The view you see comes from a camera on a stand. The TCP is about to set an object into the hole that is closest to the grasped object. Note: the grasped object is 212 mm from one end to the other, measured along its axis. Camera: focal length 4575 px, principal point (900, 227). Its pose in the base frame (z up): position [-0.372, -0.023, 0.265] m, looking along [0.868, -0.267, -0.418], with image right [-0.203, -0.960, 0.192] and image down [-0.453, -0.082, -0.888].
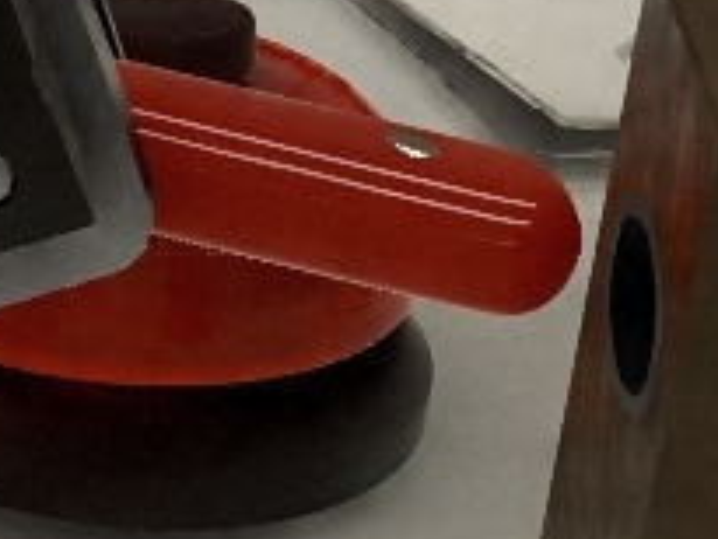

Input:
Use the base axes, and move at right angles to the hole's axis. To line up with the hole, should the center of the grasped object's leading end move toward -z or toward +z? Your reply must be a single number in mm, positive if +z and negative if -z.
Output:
-3.0
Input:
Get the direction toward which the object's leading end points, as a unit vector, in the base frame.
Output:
[0.01, -0.99, -0.17]
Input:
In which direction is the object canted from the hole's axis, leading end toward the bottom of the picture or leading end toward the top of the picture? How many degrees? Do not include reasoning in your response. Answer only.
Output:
down, 8°
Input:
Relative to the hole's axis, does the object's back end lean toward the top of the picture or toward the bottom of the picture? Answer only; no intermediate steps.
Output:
up
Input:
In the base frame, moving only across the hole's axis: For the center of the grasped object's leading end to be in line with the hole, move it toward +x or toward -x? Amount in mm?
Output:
-x, 3.1 mm
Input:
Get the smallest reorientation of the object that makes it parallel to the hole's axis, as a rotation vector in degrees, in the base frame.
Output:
[-10, 0, -1]
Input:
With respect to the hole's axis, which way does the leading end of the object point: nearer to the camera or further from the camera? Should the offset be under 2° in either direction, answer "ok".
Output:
further
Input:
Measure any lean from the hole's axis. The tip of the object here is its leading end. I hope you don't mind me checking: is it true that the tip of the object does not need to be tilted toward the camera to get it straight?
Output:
No
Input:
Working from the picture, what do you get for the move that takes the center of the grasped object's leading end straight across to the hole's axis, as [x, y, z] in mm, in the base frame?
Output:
[-3.1, 0.0, -3.0]
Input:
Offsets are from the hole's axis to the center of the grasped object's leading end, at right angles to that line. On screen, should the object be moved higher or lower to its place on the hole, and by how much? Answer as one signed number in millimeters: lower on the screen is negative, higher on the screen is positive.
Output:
-4.0 mm
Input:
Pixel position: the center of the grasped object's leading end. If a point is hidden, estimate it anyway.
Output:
(576, 249)
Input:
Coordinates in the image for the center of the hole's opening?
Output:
(632, 304)
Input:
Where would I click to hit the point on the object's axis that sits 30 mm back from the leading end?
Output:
(216, 164)
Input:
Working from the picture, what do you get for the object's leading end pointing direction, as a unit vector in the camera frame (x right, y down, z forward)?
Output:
[0.91, 0.22, 0.34]
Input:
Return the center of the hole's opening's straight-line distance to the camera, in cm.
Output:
36.8 cm
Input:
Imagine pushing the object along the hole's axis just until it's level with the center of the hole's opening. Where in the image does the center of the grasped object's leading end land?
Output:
(632, 254)
